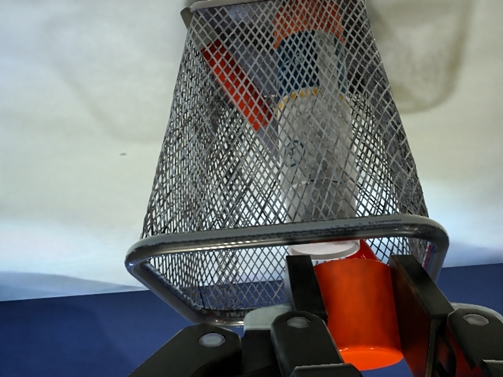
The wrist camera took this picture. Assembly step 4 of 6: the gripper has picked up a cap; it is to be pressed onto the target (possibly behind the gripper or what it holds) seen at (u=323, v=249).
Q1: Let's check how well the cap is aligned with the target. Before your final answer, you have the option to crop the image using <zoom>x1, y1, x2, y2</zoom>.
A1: <zoom>240, 127, 490, 377</zoom>
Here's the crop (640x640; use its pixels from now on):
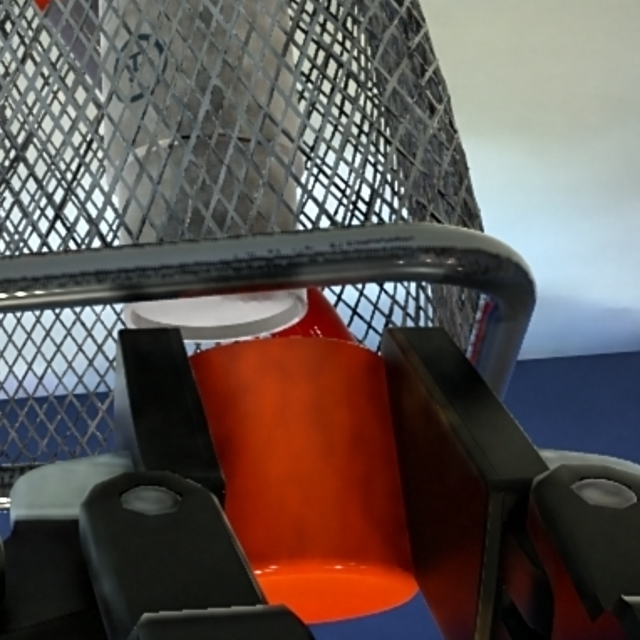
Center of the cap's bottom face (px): [271, 380]
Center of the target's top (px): [215, 314]
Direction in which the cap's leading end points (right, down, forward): [-0.02, -0.87, 0.49]
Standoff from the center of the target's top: 13.2 mm
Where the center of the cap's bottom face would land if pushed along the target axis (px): [261, 274]
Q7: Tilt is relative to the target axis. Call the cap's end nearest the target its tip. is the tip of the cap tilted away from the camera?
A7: yes
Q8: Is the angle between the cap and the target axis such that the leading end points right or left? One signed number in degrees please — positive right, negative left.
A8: -1
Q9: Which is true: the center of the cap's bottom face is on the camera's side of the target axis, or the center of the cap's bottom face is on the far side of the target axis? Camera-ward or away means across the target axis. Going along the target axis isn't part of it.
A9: Camera's side
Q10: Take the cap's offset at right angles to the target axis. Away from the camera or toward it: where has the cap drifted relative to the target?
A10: Toward it
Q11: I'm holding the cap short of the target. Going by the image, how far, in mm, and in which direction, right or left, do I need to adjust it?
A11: 6.1 mm, left
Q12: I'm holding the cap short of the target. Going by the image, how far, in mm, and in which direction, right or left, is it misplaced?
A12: 6.1 mm, right
